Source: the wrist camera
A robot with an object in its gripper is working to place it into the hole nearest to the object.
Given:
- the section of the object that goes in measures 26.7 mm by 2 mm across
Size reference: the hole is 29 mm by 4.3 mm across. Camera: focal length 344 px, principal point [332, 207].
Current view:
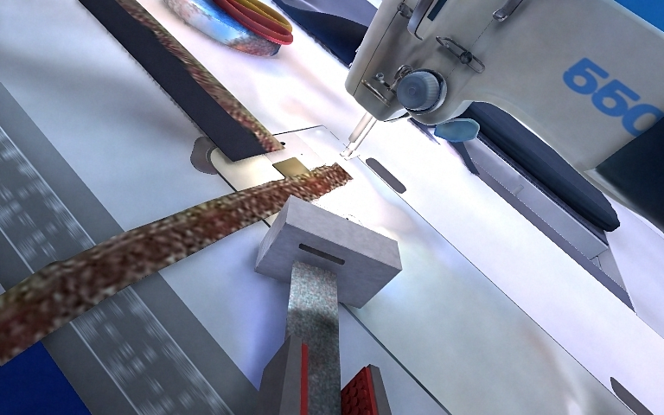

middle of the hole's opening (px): [322, 254]
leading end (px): [315, 267]
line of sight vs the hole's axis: 47°
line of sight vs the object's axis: 46°
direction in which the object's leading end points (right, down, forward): [-0.01, -0.59, 0.81]
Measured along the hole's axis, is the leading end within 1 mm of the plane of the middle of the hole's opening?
no
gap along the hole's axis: 4.5 mm
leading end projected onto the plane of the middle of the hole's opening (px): [315, 260]
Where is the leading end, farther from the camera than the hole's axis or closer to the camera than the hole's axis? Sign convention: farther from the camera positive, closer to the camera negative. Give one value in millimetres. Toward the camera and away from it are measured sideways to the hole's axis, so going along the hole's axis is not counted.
5.6
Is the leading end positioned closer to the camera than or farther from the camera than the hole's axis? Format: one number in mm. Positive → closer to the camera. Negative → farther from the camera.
-5.6
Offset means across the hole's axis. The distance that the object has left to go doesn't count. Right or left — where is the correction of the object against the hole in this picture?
Right
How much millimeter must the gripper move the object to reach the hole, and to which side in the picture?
3.4 mm to the right
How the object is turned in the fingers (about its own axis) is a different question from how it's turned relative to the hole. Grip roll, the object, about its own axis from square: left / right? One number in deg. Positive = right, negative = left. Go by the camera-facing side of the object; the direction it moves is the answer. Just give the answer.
-6
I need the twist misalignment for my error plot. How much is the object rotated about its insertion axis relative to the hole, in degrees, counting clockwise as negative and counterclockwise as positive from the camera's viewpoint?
4°
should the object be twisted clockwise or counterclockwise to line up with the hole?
clockwise
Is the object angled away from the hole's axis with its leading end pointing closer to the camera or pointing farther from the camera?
farther
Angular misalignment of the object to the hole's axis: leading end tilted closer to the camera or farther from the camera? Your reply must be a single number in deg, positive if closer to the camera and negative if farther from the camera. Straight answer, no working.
-3
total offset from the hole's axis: 6.6 mm
